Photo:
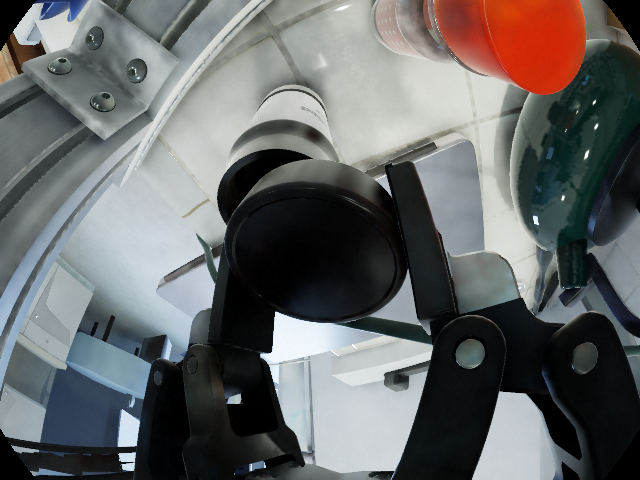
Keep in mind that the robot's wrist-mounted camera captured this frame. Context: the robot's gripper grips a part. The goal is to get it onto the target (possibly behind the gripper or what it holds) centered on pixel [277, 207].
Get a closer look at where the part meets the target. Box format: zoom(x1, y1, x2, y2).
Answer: zoom(120, 30, 510, 420)
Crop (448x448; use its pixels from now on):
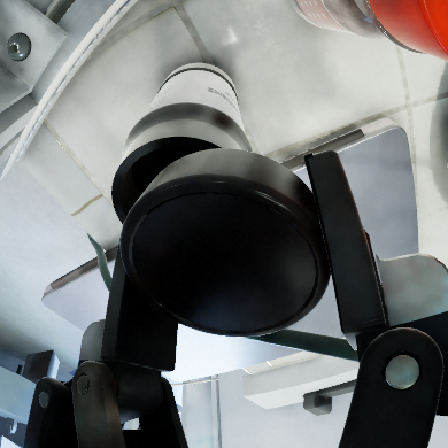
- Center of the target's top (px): [181, 203]
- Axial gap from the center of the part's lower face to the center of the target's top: 13.9 mm
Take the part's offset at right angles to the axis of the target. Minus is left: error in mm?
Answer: 12.8 mm
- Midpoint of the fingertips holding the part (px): [231, 205]
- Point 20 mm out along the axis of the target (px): [174, 256]
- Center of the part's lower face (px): [229, 237]
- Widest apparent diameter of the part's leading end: 185 px
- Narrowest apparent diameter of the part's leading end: 149 px
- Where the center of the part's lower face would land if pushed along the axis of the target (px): [227, 202]
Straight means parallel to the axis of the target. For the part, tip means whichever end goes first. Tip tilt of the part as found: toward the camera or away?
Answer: As found, the tip is tilted 4° away from the camera.
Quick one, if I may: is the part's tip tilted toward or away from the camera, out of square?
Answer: Away
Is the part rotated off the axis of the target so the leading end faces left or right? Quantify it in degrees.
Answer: 11° right
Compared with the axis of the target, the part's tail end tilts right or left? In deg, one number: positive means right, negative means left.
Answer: -11
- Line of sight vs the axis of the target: 37°
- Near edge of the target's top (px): [181, 135]
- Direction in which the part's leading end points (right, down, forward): [0.15, -0.62, 0.77]
